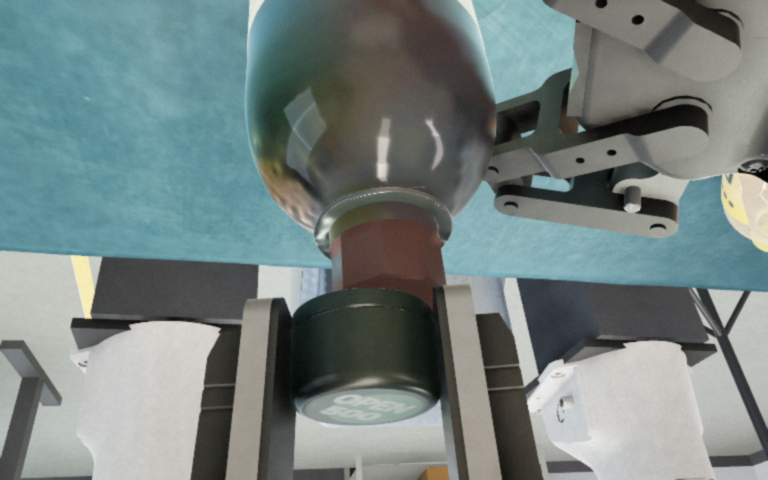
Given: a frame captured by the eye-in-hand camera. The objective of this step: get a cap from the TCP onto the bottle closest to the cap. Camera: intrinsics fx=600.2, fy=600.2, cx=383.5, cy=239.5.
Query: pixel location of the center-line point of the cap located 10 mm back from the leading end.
(364, 364)
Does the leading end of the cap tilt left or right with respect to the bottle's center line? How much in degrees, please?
Right, 1.4°
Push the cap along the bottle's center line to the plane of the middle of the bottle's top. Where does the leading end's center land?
(361, 305)
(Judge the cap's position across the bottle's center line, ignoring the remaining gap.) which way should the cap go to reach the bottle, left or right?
right
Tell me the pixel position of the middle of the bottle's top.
(390, 302)
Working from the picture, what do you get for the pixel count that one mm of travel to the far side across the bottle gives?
2.2
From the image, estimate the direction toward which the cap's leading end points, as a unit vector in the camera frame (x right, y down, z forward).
[-0.05, -0.85, 0.52]
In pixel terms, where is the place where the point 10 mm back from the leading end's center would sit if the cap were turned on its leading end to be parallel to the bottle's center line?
(365, 363)
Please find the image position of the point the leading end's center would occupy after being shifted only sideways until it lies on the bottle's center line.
(391, 316)
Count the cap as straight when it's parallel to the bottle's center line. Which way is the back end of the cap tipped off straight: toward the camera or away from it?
The back end is tipped away from the camera.
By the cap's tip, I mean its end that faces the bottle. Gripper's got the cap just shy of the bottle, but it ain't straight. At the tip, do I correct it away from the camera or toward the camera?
Away
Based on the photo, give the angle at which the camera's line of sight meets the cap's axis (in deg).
65.7°
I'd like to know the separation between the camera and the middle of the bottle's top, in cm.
12.9 cm
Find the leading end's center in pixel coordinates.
(362, 319)
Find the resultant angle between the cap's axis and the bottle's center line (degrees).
2.5°
